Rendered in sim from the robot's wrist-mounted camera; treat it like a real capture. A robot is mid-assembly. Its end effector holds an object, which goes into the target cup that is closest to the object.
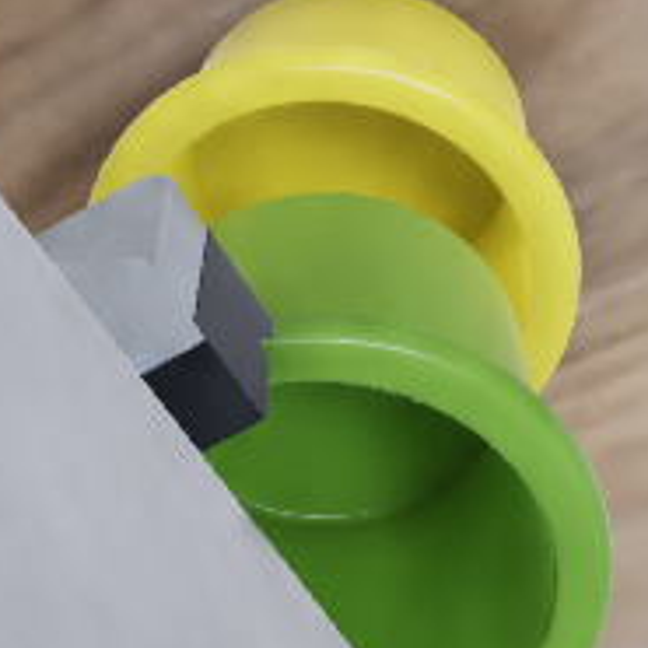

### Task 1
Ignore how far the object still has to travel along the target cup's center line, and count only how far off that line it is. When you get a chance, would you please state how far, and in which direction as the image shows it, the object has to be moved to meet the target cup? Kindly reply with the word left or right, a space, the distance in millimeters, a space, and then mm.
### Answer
left 1.5 mm
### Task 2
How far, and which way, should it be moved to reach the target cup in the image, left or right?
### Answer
1.5 mm left
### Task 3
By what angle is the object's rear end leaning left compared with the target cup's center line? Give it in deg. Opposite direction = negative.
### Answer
-3
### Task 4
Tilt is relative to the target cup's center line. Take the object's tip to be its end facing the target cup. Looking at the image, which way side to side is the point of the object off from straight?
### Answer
Left
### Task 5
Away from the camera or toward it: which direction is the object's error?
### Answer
Toward the camera.
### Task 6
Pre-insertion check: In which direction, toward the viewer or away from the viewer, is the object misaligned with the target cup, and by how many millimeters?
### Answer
Toward the viewer, 1.5 mm
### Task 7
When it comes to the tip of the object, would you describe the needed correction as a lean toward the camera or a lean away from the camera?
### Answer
Toward
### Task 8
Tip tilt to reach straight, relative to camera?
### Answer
2° toward the camera.
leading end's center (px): (329, 361)
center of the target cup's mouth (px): (329, 284)
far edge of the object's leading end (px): (299, 518)
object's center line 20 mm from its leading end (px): (321, 476)
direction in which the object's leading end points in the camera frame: [-0.05, -0.41, 0.91]
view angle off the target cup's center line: 32 degrees
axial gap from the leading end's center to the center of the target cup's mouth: 0.0170 m
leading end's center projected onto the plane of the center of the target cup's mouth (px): (344, 275)
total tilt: 4 degrees
